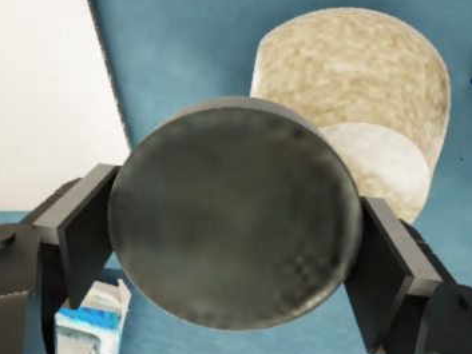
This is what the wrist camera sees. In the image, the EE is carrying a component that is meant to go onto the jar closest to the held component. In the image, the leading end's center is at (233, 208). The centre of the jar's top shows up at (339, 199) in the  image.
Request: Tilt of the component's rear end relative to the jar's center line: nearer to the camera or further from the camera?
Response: nearer
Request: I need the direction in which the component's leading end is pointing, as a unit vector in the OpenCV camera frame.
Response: [0.11, -0.47, 0.88]
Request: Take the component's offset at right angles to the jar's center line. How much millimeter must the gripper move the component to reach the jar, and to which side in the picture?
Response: 33.2 mm to the right
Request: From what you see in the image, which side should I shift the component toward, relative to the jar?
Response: The right
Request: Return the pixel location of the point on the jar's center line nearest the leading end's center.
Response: (347, 229)
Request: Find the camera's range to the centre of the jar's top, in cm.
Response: 12.5 cm
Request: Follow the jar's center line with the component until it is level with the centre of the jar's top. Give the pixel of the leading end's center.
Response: (237, 180)
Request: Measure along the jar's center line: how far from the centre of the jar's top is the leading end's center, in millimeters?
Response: 16.5 mm
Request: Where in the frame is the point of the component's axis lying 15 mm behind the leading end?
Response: (230, 233)
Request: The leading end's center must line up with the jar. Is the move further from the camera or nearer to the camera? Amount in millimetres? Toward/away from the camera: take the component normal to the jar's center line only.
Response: further, 11.2 mm
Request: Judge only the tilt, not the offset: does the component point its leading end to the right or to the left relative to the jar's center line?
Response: left
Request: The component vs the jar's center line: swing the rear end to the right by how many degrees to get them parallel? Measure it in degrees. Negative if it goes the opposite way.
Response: -4
